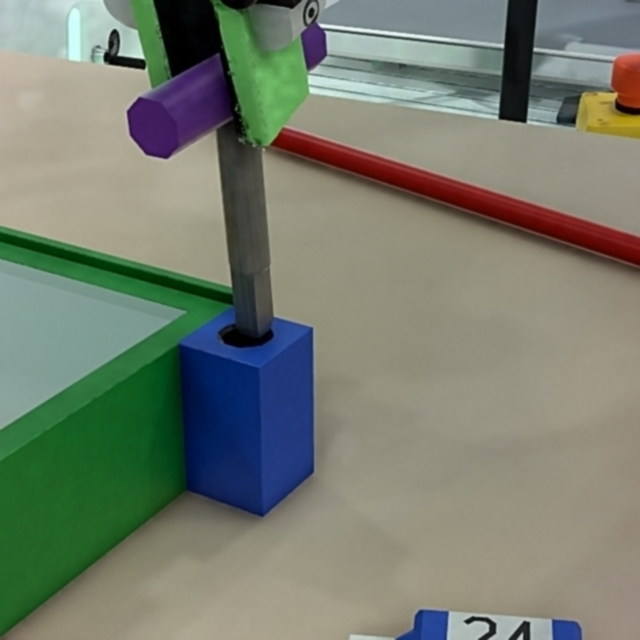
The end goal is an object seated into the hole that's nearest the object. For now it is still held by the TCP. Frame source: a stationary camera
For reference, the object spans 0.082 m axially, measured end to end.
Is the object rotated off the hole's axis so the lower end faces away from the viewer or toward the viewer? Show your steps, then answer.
If it were straight, the object would be seen about 63° from end-on
It's seen about 60° from end-on
Its upper end leans 63 - 60 = 3° toward the viewer, so its lower end points away from the viewer
Answer: away
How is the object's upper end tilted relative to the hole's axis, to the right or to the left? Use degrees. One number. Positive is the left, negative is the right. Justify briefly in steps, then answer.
Lower end at (255, 331)
50 mm back along its center line: (240, 168)
If it were straight, that would be at (251, 163)
The difference has a component of 10.5 px to the left
At about 3.79 px/mm, that's 10.5 / 3.79 = 2.8 mm
Its upper end leans asin(2.8 / 50) = 3° that way, so its lower end points to the right
Answer: 3
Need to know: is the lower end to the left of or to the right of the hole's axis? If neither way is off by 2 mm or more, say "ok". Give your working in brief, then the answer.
Lower end at (255, 331), hole at (245, 334)
Gap along the axis ≈ 1.5 mm
Pushed straight in, it lands at (255, 336)
Its miss has a component of 10.2 px to the right
Scale that way ≈ 3.55 px/mm
Offset = 10.2 / 3.55 = 2.9 mm
Answer: right
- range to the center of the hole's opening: 39.6 cm
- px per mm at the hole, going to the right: 3.5
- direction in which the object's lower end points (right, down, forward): [0.05, 0.87, 0.50]
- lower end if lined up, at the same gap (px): (245, 329)
